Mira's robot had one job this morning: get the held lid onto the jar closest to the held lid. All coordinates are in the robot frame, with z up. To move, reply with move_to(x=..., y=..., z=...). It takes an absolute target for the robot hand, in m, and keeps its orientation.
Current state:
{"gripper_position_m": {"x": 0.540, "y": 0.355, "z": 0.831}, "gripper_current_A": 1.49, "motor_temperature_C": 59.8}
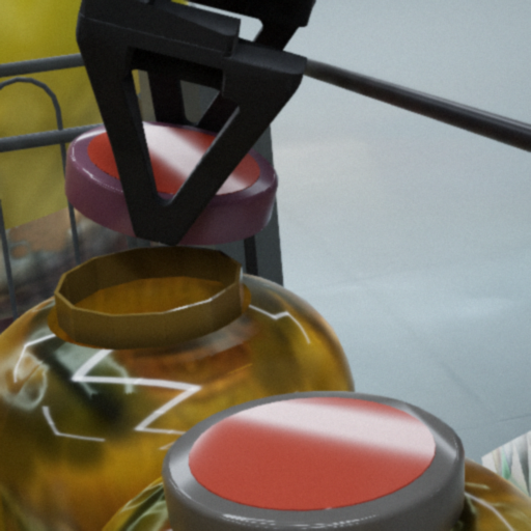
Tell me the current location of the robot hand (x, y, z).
{"x": 0.540, "y": 0.355, "z": 0.831}
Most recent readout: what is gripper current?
1.49 A
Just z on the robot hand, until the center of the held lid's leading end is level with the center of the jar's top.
move_to(x=0.540, y=0.355, z=0.815)
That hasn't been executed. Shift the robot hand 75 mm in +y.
move_to(x=0.540, y=0.430, z=0.831)
